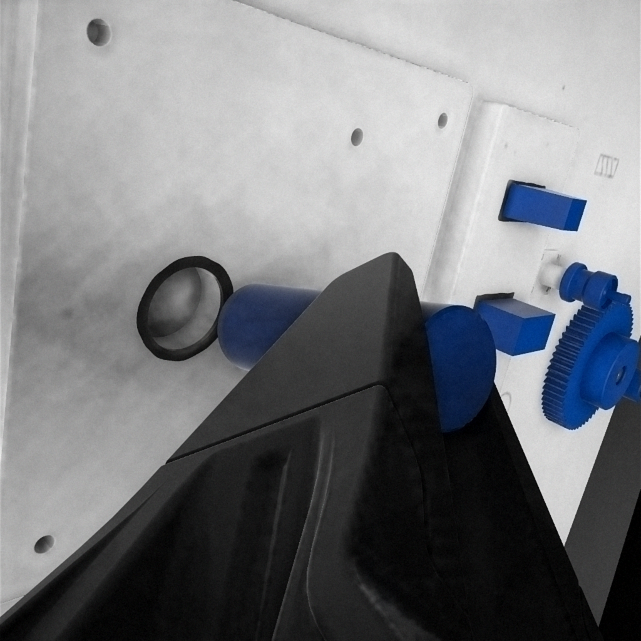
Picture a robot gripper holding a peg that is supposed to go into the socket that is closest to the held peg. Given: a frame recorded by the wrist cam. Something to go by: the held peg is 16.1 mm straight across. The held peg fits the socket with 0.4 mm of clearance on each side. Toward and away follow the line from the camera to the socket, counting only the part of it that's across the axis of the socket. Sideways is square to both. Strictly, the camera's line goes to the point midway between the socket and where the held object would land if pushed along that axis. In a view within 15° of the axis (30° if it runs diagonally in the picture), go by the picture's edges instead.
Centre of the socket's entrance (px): (187, 309)
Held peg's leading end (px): (255, 326)
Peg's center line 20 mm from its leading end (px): (319, 340)
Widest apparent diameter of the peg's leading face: 88 px
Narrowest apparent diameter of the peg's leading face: 75 px
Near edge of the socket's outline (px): (155, 292)
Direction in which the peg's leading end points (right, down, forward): [-0.59, -0.10, 0.80]
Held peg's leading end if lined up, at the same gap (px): (232, 336)
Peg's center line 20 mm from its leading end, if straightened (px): (331, 369)
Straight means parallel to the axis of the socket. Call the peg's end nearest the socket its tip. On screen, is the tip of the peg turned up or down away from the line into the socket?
down
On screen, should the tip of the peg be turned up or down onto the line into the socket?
up
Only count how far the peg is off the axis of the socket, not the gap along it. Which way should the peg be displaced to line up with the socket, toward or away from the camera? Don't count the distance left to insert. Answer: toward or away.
toward
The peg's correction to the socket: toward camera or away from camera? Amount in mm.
Toward camera, 3.7 mm.
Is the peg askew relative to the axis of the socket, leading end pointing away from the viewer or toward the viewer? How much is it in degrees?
Away, 16°
